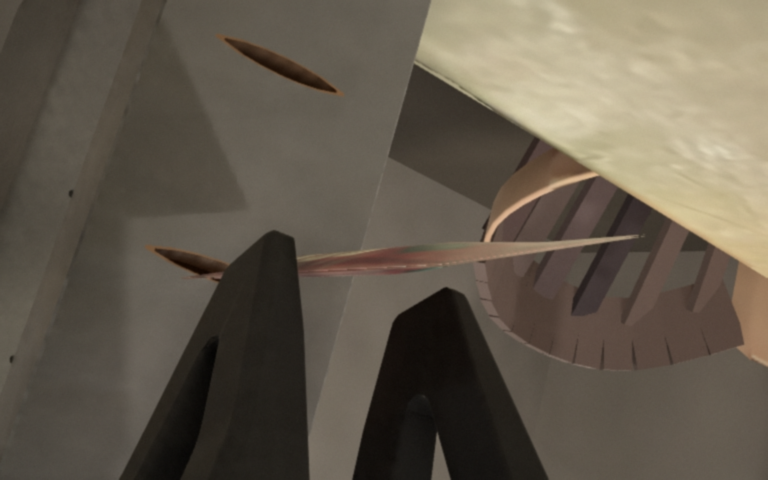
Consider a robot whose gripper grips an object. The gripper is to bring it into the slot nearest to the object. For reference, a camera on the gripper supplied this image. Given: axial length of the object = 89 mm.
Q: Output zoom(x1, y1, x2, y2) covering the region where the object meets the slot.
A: zoom(30, 60, 450, 480)
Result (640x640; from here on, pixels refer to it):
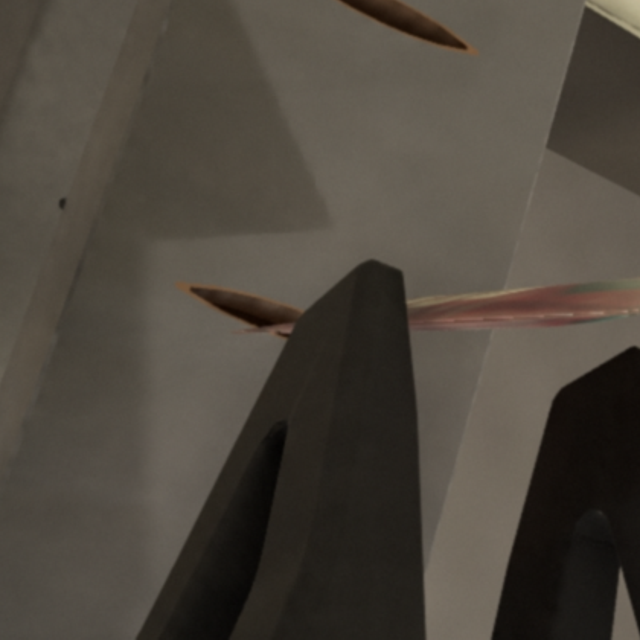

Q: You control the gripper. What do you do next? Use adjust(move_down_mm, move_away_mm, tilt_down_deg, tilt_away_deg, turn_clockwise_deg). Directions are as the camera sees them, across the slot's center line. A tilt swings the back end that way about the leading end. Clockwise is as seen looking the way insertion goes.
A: adjust(-0.2, -0.1, -1, 0, 0)

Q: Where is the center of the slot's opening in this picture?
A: [286, 321]

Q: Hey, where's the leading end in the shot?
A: [317, 320]

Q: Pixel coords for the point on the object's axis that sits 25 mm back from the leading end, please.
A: [401, 314]

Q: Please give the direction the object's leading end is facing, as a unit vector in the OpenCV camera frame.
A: [-0.50, 0.05, 0.87]

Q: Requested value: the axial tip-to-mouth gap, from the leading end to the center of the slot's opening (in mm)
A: 10.7

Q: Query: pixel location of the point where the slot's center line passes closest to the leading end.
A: [316, 318]

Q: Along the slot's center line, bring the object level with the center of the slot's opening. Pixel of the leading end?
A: [287, 323]

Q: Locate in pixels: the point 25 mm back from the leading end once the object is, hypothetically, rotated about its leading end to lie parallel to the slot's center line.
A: [402, 311]
